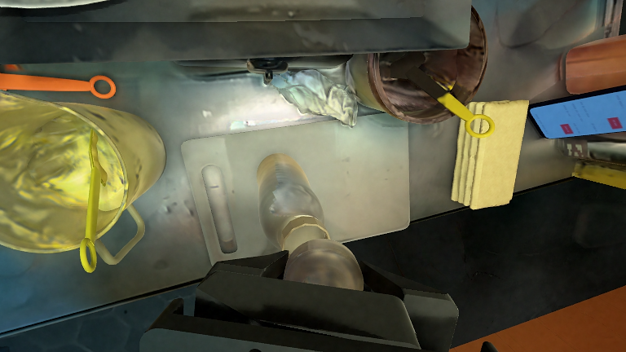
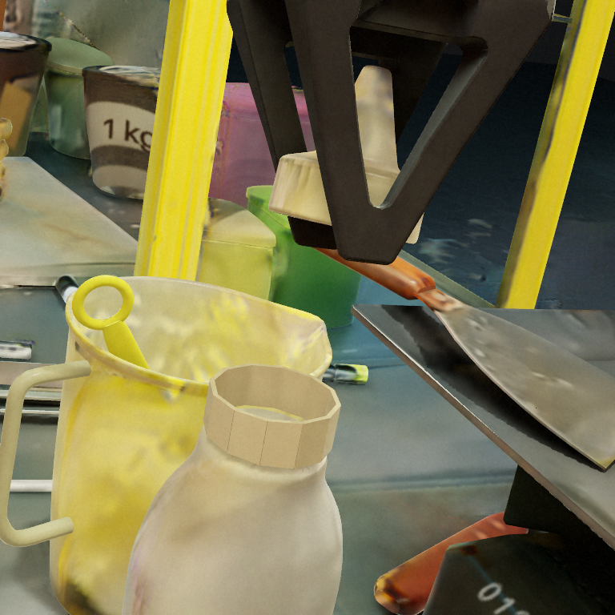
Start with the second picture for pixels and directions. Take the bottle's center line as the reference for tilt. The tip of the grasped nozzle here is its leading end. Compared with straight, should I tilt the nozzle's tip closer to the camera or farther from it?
Farther from the camera.
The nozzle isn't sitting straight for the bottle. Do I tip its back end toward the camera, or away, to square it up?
Toward
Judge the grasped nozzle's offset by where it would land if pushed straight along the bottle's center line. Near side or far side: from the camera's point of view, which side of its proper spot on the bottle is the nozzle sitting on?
Far side
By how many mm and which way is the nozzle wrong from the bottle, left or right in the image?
9.9 mm right
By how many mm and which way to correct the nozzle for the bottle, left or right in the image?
9.9 mm left
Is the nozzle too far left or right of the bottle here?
right
